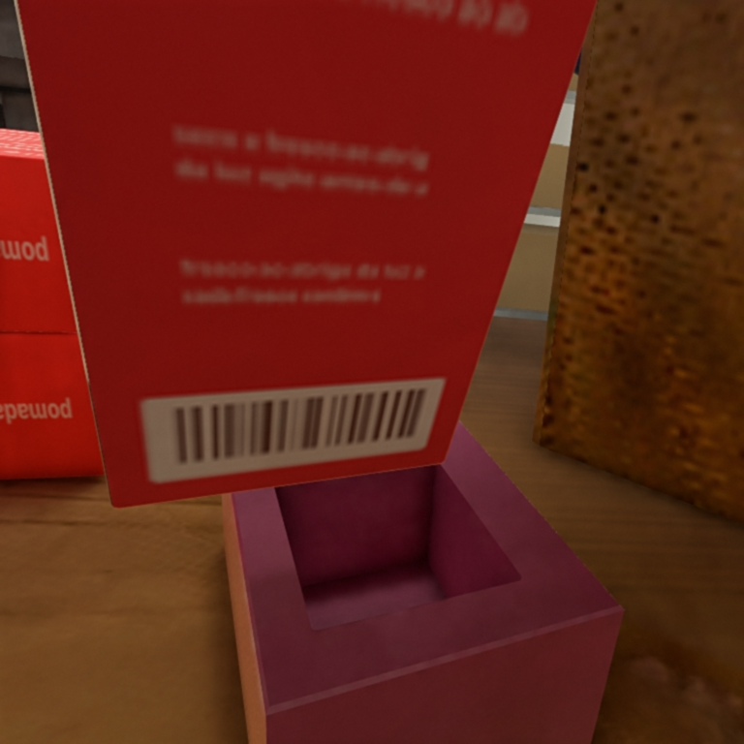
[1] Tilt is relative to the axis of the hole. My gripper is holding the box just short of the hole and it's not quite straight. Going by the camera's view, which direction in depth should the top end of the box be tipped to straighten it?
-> Away from the camera
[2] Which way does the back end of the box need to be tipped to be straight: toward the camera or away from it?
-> The back end needs to be tipped away from the camera.
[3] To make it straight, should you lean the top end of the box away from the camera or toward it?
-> away
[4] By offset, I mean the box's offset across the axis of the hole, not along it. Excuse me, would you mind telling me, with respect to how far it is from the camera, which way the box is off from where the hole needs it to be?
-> Too near the camera
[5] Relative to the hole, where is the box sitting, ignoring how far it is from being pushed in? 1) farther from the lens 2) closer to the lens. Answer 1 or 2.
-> 2
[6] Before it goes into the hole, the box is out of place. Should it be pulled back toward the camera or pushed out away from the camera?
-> Pushed out
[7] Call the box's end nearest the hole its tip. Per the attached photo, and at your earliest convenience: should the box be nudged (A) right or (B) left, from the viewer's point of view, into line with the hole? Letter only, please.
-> A
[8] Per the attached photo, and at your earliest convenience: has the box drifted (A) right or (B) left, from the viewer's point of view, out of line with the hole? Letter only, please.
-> B
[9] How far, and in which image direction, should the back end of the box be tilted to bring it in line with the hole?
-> 5° to the left
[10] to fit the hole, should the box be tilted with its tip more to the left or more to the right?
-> right
